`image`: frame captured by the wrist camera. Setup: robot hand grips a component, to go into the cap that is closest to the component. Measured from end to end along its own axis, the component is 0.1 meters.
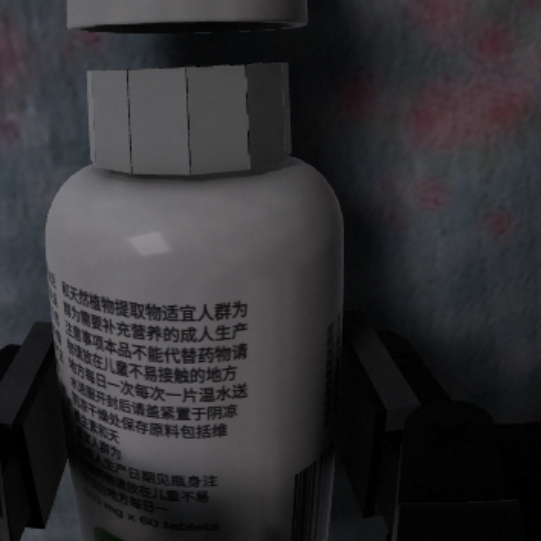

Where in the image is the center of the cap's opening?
[187, 28]
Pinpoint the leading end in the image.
[187, 66]
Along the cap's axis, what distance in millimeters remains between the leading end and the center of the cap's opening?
6.1 mm
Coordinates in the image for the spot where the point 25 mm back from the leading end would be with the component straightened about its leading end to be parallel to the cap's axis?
[189, 217]
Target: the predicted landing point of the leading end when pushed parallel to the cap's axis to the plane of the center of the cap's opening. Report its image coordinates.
[186, 29]
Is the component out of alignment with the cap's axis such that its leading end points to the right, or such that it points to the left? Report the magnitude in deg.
Left, 1°
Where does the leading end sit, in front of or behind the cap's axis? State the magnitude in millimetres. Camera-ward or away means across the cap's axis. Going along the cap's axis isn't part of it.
Unclear from this view: somewhere between 11.0 mm in front and 10.0 mm behind. A closer look or another angle would help.
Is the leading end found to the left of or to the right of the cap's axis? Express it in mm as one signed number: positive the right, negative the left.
-0.1
